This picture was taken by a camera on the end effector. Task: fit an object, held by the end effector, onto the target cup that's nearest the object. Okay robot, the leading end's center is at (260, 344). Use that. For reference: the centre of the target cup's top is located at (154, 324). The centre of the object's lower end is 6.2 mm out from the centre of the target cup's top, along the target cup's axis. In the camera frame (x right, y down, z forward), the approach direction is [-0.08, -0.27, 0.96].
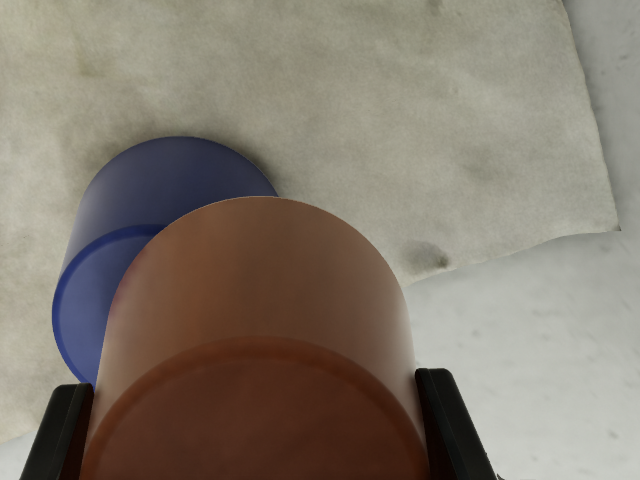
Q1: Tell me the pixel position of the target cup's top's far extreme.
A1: (141, 413)

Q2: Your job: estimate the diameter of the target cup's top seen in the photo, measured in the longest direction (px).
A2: 203 px

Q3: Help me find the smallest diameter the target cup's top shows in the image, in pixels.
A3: 182 px

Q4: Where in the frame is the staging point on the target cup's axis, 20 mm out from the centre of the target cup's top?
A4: (142, 356)

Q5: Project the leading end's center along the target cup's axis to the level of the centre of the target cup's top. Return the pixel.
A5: (260, 335)

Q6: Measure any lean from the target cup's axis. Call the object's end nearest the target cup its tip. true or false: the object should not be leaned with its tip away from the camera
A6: true

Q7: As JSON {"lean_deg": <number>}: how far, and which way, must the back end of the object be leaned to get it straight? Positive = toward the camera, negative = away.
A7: {"lean_deg": -6}

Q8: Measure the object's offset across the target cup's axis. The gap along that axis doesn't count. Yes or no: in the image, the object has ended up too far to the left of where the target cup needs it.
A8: No

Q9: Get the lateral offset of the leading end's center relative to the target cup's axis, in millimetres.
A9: 28 mm
